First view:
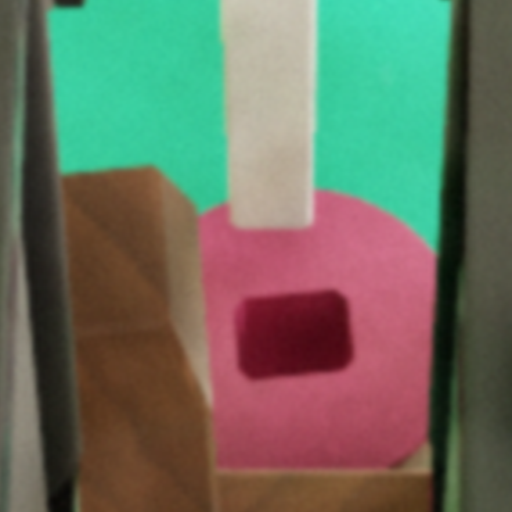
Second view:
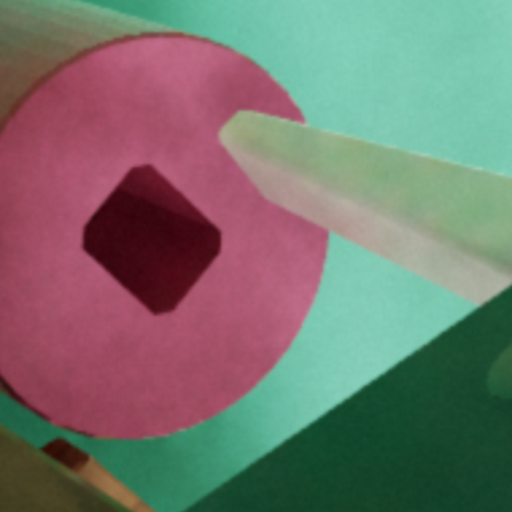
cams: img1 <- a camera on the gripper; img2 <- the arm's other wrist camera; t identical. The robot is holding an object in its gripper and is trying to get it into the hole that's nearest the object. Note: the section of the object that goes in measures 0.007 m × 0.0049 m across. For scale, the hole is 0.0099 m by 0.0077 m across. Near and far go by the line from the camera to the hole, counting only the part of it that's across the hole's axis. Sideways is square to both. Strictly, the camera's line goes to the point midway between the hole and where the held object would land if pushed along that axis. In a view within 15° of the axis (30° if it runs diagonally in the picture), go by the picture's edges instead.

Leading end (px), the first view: (271, 216)
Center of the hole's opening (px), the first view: (293, 334)
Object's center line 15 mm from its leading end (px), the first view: (270, 122)
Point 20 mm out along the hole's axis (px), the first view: (294, 215)
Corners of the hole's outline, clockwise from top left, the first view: (232, 299), (346, 288), (355, 369), (238, 381)
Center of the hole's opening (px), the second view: (152, 240)
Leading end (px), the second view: (253, 153)
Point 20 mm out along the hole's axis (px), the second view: (291, 302)
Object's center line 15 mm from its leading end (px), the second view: (365, 194)
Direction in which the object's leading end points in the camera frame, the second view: [-0.43, -0.16, 0.89]
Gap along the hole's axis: 0.0057 m
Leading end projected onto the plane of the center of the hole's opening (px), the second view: (214, 139)
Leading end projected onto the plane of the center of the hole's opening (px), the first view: (271, 249)
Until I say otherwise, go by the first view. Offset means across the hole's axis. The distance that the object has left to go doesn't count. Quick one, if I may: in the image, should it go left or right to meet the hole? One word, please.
right
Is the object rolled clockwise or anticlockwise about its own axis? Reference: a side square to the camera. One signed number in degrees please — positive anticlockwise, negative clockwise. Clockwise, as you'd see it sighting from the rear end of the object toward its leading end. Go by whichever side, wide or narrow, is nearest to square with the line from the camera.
-2.4
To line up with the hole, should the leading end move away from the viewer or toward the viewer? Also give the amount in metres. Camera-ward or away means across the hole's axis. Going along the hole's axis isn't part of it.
0.0082 m toward
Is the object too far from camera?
Yes
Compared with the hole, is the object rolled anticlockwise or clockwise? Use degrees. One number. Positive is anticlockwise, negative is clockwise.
-6.4
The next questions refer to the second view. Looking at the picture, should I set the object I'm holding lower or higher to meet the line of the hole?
lower
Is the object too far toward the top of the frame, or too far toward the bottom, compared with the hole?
Too far toward the top
